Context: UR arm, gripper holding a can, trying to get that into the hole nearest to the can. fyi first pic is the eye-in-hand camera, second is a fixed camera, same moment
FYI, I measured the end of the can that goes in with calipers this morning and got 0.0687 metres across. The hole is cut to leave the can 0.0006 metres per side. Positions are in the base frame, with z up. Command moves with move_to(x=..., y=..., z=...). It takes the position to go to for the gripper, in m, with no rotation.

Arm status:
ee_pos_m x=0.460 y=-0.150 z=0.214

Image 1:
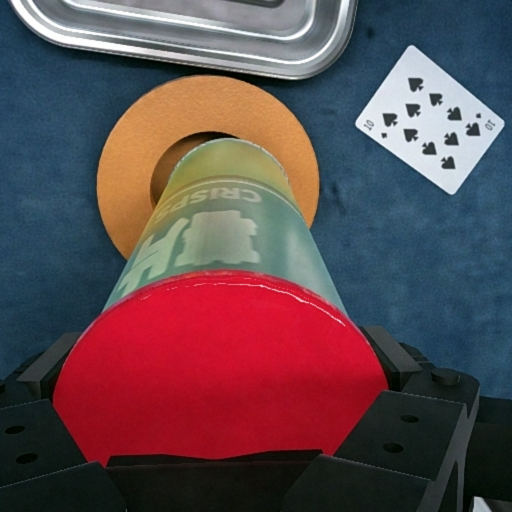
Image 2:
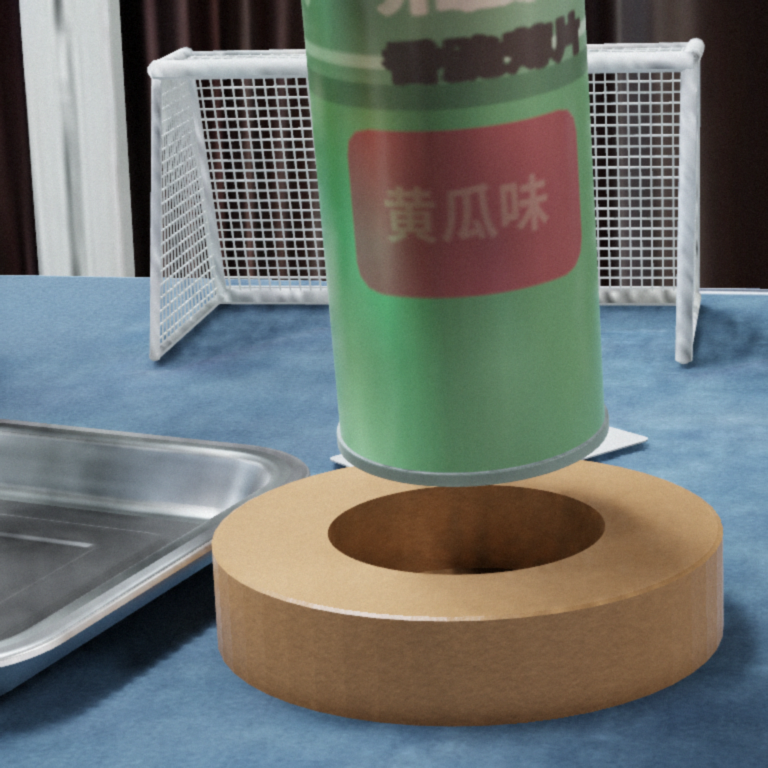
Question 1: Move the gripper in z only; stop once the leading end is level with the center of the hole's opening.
move_to(x=0.460, y=-0.150, z=0.191)
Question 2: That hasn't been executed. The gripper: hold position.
move_to(x=0.460, y=-0.150, z=0.214)
